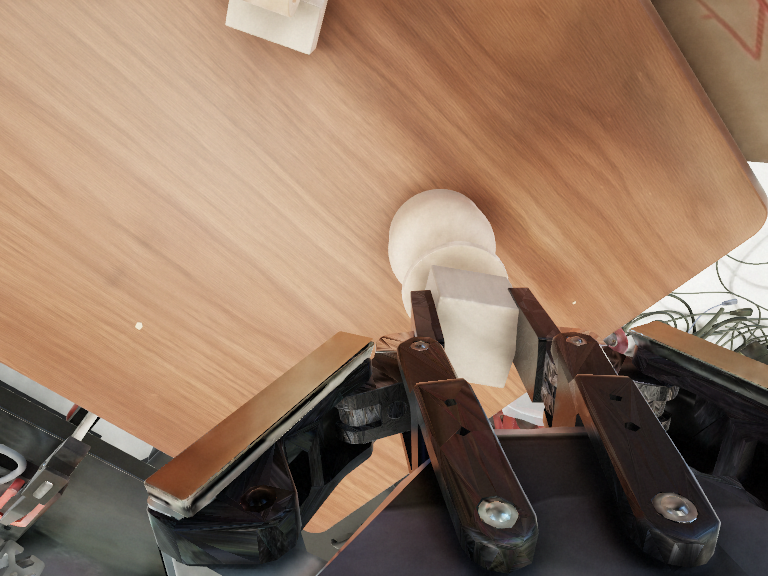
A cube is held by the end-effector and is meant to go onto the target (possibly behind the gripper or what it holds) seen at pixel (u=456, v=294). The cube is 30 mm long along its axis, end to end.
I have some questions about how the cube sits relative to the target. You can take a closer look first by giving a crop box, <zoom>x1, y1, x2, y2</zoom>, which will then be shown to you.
<zoom>390, 210, 570, 390</zoom>
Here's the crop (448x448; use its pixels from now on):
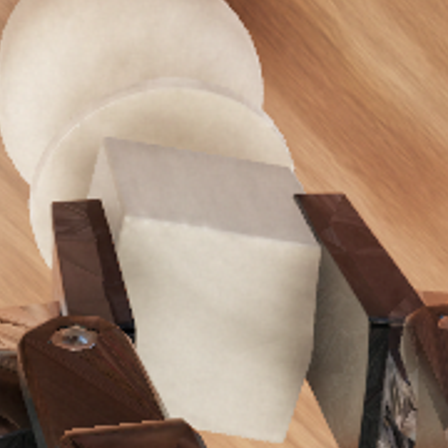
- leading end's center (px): [173, 237]
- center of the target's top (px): [164, 209]
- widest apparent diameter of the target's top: 269 px
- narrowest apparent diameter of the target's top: 225 px
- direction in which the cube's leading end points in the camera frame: [0.01, -0.37, 0.93]
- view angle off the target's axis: 32°
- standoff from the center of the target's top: 5 mm
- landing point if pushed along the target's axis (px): [167, 220]
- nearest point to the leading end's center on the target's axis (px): [170, 227]
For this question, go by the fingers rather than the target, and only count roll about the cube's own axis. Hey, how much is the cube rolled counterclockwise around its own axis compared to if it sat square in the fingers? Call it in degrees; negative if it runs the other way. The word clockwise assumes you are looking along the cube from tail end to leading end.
-13
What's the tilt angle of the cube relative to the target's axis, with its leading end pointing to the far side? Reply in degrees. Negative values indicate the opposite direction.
8
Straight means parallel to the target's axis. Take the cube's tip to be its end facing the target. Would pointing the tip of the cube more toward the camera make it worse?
No
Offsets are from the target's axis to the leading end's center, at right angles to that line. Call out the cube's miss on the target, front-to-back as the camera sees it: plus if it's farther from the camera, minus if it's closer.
+2 mm
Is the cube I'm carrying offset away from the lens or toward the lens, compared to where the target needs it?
It's offset away from the lens.
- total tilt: 8°
